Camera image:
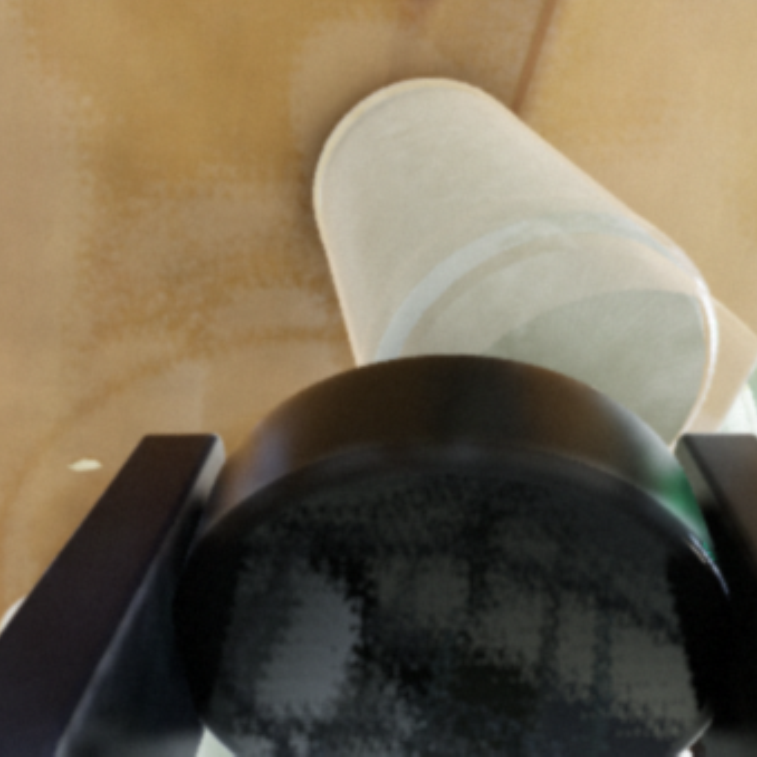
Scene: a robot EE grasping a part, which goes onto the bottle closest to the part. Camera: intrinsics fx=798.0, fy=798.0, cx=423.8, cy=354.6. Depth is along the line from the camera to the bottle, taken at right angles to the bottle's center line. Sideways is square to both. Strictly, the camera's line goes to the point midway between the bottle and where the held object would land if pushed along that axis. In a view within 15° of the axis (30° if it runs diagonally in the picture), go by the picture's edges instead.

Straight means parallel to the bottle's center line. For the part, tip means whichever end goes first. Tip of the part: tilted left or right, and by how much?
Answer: Right by 12.7°
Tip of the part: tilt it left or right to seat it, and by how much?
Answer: Left by 12.7°
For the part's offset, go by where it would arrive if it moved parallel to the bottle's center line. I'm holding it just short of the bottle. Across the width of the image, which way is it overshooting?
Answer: To the left.
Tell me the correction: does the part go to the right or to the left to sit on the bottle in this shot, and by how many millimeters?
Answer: To the right, 17.3 millimeters
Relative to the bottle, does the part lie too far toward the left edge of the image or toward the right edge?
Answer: It lies too far toward the left edge.
